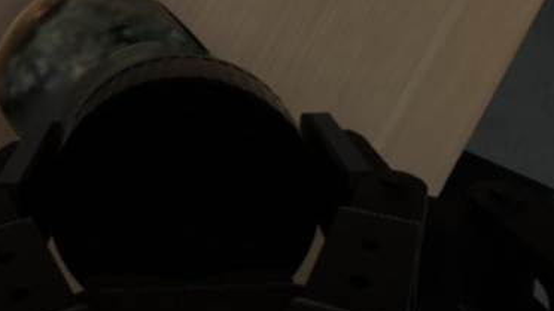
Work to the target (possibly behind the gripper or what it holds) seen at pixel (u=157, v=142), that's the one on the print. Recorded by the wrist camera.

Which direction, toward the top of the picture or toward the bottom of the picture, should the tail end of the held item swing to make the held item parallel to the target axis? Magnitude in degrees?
up, 1°

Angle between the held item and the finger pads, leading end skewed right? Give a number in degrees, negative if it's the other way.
0

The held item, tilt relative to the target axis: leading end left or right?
right
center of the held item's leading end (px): [183, 170]
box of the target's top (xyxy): [52, 40, 250, 241]
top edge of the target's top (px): [157, 40]
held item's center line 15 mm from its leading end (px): [184, 198]
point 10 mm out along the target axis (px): [168, 155]

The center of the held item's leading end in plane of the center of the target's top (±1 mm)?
no
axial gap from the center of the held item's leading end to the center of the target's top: 2.17 cm
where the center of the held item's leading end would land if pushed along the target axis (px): [157, 142]
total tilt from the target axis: 20°
